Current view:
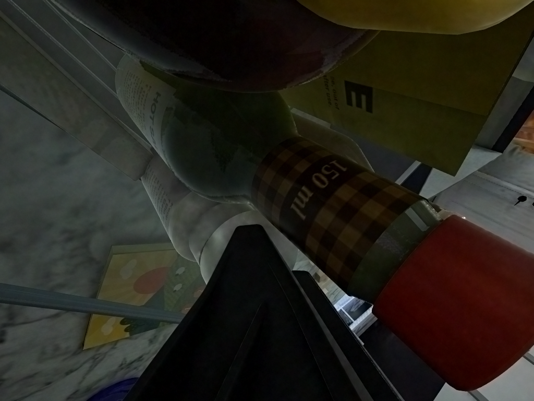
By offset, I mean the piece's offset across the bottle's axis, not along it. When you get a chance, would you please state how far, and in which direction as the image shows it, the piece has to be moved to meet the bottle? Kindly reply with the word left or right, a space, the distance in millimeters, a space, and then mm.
left 2 mm

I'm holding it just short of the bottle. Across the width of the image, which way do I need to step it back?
To the left.

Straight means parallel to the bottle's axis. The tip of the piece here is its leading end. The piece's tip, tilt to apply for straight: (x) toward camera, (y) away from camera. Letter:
x

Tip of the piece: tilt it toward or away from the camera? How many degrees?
Toward, 9.4°
